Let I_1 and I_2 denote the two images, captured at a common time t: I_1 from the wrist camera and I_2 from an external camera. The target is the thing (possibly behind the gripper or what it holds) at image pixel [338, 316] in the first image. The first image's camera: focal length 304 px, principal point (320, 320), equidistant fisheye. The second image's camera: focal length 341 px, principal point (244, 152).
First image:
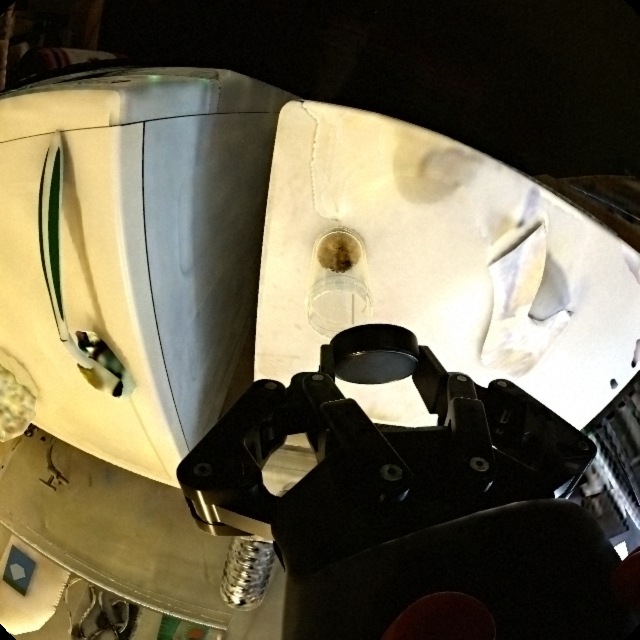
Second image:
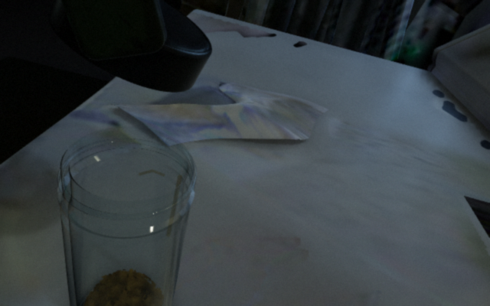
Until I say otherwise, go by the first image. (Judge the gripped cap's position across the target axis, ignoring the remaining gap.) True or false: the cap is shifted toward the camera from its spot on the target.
True
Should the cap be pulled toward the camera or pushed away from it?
pushed
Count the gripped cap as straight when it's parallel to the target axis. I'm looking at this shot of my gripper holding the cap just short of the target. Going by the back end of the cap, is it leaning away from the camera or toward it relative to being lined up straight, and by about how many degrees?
Away from the camera, 20°
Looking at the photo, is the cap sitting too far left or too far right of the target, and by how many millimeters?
Too far right, 21 mm
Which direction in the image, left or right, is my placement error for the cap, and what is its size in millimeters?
Right, 21 mm
